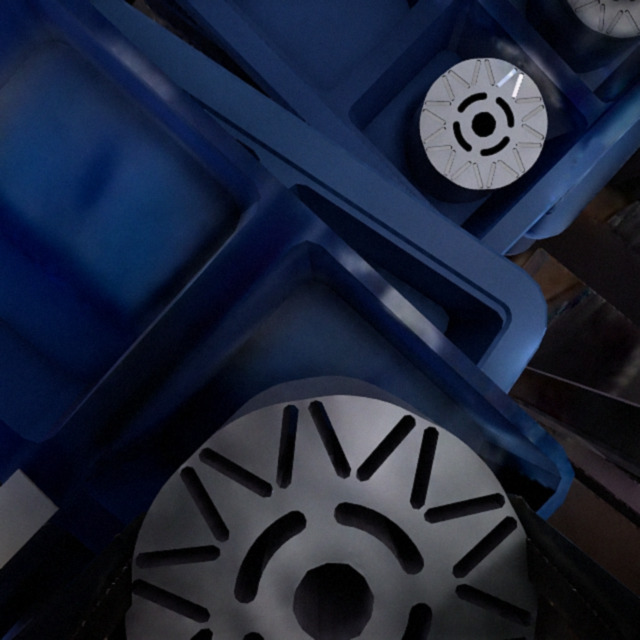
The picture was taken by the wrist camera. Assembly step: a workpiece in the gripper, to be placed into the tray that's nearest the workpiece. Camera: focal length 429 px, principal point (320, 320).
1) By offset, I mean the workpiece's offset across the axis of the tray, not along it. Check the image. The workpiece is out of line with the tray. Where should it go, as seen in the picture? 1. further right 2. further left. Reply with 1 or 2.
1

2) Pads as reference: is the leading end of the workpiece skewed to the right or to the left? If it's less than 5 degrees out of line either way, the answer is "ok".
ok

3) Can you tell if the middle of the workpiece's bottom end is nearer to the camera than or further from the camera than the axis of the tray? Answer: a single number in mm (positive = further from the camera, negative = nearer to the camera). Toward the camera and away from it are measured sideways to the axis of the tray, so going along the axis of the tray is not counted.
4.3

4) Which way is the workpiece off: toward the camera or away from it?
Away from the camera, 4.3 mm.

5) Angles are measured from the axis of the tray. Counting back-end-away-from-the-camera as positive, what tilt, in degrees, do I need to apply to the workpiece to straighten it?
6.0 degrees

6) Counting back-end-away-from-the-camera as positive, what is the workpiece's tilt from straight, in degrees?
-6.0 degrees
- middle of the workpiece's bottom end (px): (326, 511)
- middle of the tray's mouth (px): (326, 480)
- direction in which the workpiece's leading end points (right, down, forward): [-0.02, 0.04, 1.00]
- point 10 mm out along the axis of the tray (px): (327, 496)
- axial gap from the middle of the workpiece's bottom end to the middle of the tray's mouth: 10.2 mm
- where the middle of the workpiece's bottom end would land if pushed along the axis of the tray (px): (325, 494)
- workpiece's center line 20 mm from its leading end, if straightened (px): (329, 556)
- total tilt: 6.0 degrees
